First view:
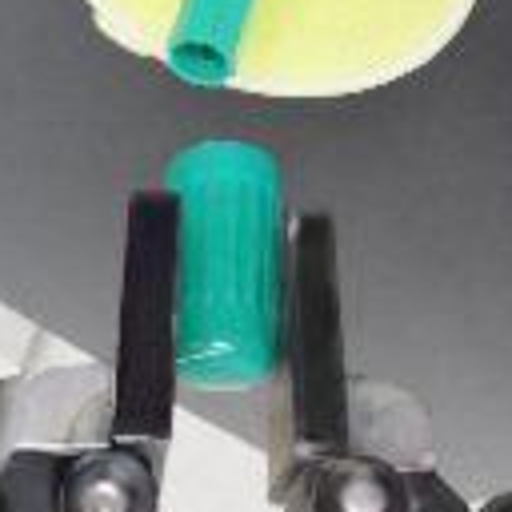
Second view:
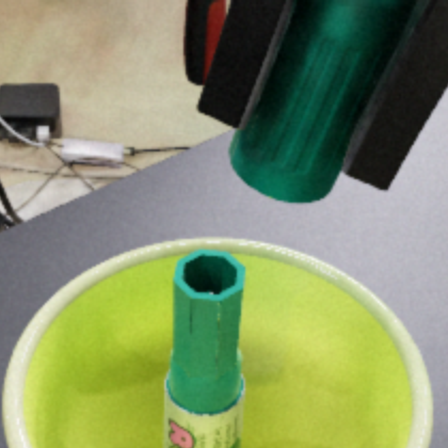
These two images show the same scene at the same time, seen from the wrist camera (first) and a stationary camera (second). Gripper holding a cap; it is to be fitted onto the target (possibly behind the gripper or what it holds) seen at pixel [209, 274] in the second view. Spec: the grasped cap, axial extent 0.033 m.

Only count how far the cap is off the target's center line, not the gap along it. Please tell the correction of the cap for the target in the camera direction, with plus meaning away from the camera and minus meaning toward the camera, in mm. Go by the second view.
-1.3 mm

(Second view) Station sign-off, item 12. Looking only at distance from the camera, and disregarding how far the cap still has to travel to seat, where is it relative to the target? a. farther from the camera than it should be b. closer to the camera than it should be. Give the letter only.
a

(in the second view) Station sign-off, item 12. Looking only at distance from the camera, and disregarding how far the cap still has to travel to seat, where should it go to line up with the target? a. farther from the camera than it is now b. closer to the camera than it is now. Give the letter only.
b

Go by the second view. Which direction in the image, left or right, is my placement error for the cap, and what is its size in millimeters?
Right, 10.2 mm

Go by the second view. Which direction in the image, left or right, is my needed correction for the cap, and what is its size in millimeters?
Left, 10.2 mm

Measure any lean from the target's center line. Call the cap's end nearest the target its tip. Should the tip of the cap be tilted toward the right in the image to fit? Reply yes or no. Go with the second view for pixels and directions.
yes

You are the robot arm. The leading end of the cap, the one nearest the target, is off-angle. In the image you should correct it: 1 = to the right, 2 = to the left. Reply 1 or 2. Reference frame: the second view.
1
